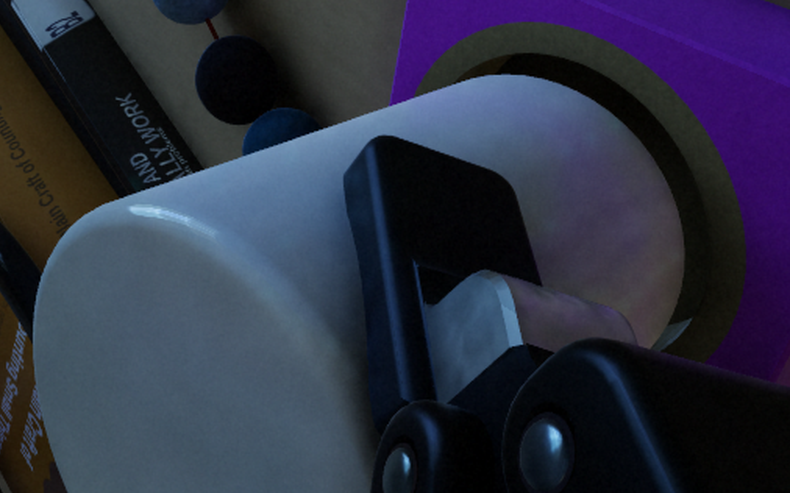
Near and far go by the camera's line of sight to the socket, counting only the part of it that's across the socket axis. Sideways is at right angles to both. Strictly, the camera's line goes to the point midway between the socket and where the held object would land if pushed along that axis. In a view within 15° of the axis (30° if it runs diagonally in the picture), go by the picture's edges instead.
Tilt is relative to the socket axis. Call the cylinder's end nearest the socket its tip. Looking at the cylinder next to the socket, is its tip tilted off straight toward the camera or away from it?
Its tip is tilted off away from the camera.

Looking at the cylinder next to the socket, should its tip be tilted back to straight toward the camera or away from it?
Its tip should be tilted back toward the camera.

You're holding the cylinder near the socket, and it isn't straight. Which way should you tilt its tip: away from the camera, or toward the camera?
toward
